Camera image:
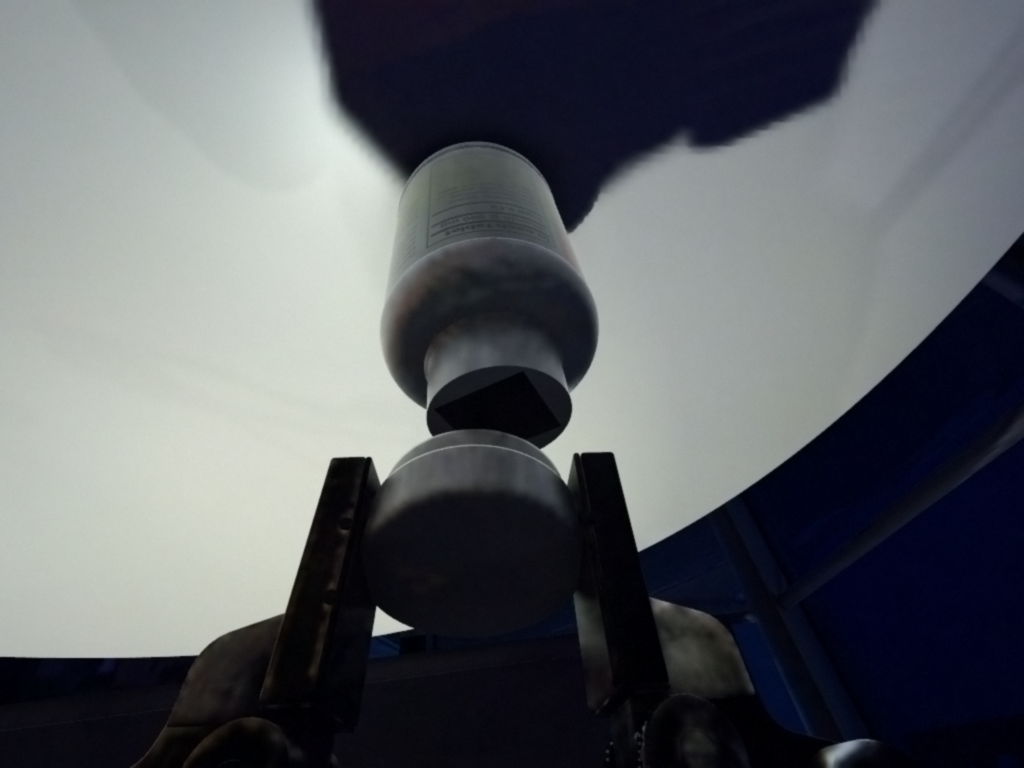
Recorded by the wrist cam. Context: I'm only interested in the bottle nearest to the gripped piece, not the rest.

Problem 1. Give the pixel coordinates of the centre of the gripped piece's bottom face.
(475, 501)
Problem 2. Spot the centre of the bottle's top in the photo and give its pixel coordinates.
(500, 418)
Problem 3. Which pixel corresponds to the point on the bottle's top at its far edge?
(502, 460)
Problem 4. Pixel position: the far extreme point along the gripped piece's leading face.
(480, 559)
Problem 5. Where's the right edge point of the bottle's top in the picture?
(572, 412)
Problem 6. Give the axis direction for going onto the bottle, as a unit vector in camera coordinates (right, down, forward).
[-0.11, -0.71, 0.69]
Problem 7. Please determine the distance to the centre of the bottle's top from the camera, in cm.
9.8 cm
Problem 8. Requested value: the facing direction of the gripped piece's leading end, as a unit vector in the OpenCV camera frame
[-0.06, -0.51, 0.86]
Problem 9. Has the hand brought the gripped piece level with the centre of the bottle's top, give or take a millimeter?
No
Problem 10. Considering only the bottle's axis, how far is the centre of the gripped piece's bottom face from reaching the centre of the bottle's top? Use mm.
16.0 mm
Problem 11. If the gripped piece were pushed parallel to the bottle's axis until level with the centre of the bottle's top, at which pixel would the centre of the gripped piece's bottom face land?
(471, 438)
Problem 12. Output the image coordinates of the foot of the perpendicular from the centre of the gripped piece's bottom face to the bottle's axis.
(507, 481)
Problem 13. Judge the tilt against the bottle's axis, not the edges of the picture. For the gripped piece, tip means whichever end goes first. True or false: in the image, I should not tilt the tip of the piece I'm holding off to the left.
False
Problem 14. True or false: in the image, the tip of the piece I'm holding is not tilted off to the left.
True
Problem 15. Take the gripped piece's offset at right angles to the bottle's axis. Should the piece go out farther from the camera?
No
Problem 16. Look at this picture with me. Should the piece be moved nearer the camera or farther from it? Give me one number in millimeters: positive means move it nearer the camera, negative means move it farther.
+6.3 mm
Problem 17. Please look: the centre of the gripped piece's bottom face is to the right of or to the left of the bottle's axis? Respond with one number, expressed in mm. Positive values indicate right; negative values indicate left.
-6.7
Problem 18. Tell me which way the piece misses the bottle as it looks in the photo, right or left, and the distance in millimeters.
Left, 6.7 millimeters
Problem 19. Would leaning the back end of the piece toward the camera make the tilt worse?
Yes
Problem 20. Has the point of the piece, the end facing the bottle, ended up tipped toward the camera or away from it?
Away from it
